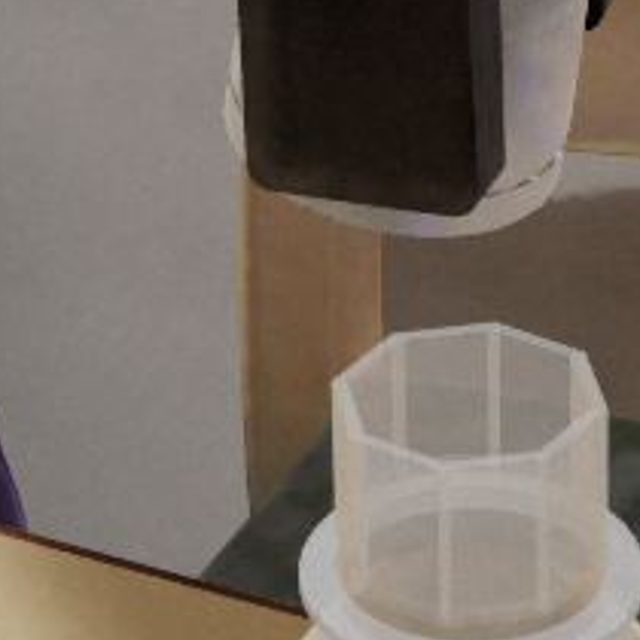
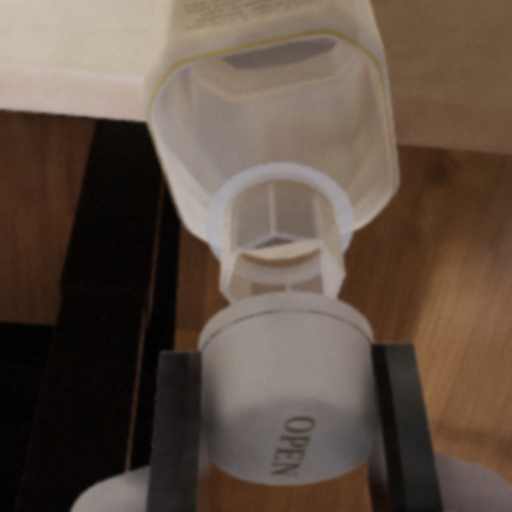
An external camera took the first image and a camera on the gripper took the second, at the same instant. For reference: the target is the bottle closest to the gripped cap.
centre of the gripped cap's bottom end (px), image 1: (391, 137)
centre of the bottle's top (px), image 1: (468, 395)
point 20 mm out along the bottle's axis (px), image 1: (466, 209)
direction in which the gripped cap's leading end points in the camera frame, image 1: [-0.13, 0.81, 0.58]
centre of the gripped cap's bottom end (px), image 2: (285, 345)
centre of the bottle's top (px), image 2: (281, 282)
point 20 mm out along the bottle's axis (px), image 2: (284, 349)
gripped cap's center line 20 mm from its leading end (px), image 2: (290, 442)
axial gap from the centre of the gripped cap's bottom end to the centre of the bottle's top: 26.4 mm
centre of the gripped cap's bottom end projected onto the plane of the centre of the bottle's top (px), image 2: (281, 255)
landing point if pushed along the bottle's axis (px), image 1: (396, 383)
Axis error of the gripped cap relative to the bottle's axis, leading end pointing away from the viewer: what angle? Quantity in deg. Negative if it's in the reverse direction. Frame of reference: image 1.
3
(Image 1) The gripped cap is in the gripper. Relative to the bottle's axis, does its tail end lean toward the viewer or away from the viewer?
toward
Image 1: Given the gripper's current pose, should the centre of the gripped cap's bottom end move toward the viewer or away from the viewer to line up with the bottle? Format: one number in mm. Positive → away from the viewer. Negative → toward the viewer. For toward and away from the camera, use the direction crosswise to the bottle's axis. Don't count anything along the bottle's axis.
-2.3
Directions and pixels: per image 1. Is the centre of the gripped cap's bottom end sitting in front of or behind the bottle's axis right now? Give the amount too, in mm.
behind, 2.3 mm
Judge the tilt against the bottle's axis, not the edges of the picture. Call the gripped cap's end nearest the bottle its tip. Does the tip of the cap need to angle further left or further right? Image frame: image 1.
Further right
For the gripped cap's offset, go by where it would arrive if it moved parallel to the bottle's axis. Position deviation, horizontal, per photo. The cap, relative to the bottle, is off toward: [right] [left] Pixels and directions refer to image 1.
Left
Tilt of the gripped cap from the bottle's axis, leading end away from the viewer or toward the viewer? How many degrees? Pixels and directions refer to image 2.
toward, 11°
